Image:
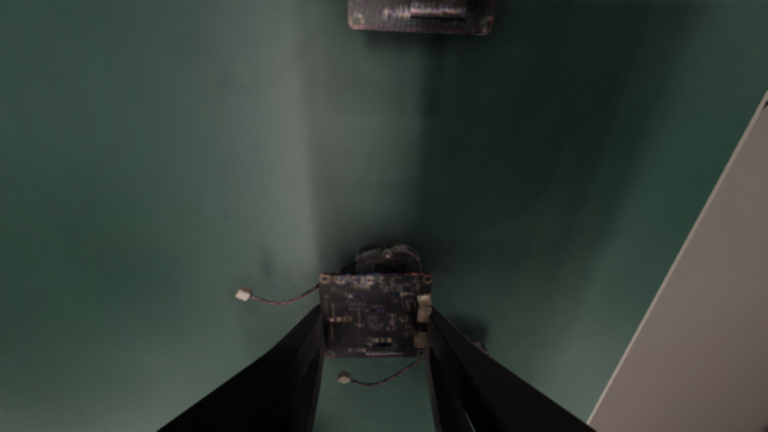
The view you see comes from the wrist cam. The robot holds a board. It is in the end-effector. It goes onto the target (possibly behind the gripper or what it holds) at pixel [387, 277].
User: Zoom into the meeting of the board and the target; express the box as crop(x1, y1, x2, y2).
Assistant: crop(260, 220, 440, 400)
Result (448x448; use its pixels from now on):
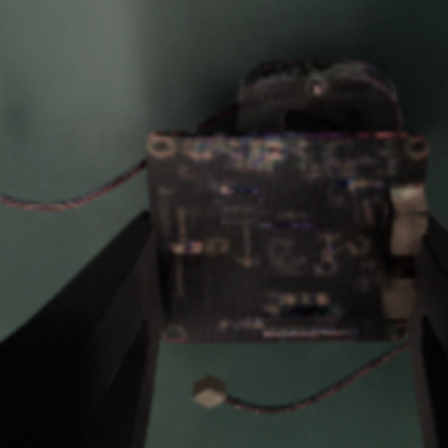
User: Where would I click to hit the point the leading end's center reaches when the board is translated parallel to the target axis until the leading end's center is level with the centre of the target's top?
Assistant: [286, 186]
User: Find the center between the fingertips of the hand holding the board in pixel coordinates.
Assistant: [285, 241]
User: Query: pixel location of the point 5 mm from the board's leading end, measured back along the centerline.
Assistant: [286, 264]
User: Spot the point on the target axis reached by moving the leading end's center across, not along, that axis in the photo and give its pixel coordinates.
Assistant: [319, 192]
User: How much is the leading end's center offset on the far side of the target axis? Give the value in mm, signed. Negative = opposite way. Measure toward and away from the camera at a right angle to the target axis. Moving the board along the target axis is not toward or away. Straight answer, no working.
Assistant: 8.2
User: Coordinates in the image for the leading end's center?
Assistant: [285, 238]
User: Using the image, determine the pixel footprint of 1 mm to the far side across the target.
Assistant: 5.2
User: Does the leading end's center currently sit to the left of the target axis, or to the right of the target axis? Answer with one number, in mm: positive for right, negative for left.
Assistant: -5.0
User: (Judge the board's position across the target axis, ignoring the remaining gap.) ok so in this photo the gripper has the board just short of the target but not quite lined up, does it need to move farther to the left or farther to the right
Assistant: farther to the right
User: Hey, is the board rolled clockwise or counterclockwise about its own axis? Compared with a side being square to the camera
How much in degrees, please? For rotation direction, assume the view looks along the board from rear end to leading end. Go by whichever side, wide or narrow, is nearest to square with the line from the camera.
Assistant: clockwise, 1°
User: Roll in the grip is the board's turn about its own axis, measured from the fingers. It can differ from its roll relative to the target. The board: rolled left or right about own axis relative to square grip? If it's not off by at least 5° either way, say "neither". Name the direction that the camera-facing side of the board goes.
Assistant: neither
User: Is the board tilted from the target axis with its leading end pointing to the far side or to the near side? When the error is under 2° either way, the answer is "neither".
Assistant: neither
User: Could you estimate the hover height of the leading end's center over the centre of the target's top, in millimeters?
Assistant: 11.2 mm
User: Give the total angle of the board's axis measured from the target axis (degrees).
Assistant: 1°
